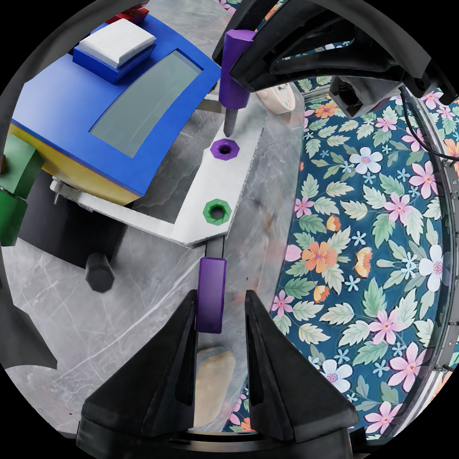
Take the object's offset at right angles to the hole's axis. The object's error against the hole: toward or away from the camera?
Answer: Away

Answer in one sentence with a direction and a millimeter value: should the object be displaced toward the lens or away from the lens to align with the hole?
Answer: It should be displaced 4.3 mm toward the lens.

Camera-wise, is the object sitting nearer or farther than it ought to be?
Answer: farther

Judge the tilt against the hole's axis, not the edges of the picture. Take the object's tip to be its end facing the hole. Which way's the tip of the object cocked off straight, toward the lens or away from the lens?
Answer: Away

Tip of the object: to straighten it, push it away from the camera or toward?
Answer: Toward

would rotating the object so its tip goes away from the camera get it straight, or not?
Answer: no

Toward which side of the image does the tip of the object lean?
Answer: Left

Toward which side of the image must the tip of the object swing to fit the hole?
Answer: Right

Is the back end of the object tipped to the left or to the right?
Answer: right

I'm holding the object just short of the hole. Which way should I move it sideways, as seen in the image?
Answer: Left.
